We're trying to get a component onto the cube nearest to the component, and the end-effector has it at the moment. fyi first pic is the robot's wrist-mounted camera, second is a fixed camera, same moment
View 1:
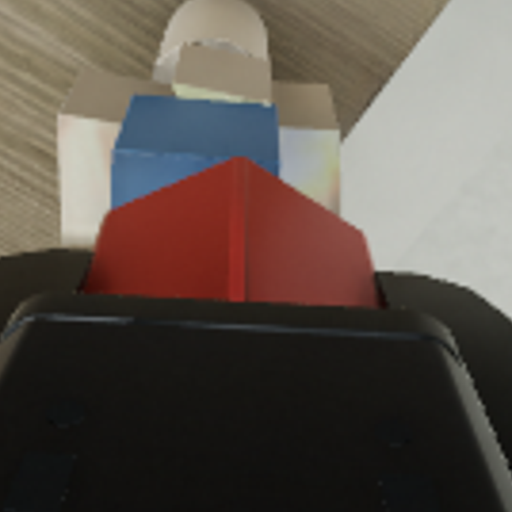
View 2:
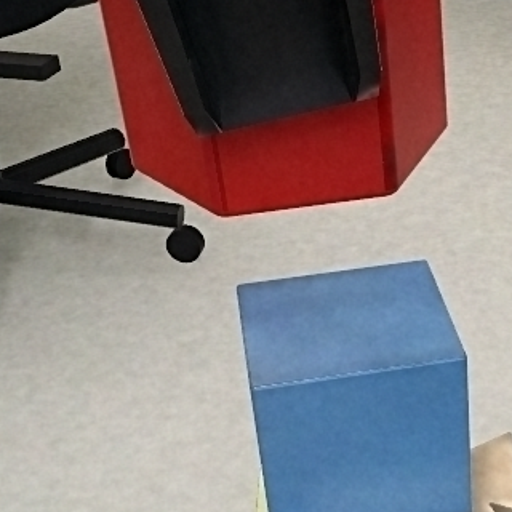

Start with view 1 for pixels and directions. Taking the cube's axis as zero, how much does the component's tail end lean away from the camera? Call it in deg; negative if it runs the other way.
-1
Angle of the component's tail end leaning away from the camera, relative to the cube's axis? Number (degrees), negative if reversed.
-1
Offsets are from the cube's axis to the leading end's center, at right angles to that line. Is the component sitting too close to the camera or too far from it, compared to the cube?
Too close
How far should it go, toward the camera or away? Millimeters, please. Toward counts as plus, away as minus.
-4.3 mm
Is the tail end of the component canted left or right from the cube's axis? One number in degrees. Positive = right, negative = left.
0
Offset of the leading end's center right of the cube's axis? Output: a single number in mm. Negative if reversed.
7.1
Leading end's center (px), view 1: (229, 287)
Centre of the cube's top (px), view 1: (191, 233)
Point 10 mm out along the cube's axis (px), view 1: (188, 260)
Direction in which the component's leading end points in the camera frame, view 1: [0.01, -0.39, 0.92]
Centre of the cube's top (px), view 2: (345, 317)
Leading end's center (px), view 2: (294, 149)
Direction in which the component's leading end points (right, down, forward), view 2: [0.05, 0.85, 0.53]
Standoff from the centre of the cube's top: 24.5 mm
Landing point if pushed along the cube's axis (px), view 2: (311, 298)
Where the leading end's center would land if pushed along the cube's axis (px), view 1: (232, 215)
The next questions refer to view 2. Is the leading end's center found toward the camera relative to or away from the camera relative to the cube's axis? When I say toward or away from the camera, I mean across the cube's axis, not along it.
Away
